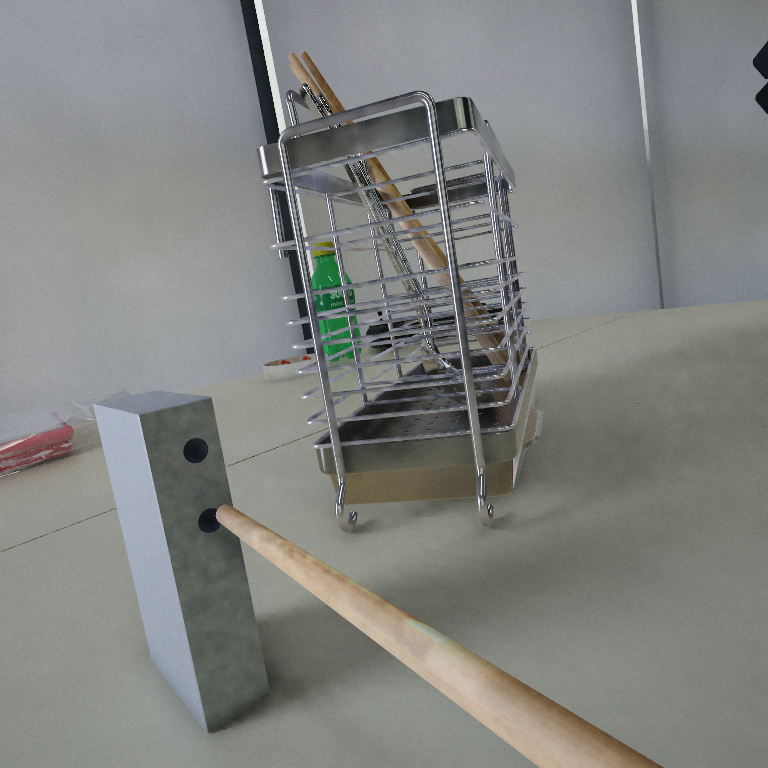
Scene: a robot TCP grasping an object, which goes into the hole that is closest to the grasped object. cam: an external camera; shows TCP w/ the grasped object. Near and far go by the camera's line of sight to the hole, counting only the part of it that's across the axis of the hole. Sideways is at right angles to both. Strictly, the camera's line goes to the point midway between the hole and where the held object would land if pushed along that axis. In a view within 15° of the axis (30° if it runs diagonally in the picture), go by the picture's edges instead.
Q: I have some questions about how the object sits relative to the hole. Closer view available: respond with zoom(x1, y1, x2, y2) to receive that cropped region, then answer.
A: zoom(140, 440, 280, 580)
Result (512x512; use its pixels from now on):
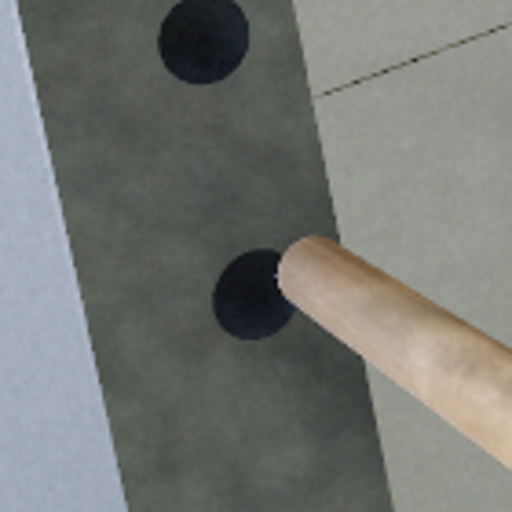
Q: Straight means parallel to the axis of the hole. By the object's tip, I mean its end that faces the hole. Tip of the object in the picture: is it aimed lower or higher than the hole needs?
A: higher
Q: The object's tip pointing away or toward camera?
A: toward
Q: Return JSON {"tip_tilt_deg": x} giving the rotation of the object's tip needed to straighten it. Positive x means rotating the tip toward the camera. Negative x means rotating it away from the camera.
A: {"tip_tilt_deg": -7}
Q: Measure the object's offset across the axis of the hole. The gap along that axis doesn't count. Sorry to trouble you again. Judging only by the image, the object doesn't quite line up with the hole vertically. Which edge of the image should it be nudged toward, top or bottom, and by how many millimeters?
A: Bottom, 2.7 mm
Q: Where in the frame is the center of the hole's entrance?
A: (257, 294)
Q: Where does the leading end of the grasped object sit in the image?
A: (307, 268)
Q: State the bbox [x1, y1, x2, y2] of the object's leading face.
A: [274, 233, 340, 302]
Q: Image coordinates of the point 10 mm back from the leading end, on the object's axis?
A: (387, 321)
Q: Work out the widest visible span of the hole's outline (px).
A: 96
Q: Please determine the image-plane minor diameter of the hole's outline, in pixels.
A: 82
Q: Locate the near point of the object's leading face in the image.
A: (280, 253)
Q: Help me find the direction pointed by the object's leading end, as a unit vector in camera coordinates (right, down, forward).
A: [-0.65, -0.14, 0.74]
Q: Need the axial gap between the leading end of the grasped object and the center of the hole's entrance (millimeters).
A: 5.3
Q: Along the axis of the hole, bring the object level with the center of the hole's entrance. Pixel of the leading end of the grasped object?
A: (273, 251)
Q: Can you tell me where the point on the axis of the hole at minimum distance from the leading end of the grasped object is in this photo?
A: (290, 313)
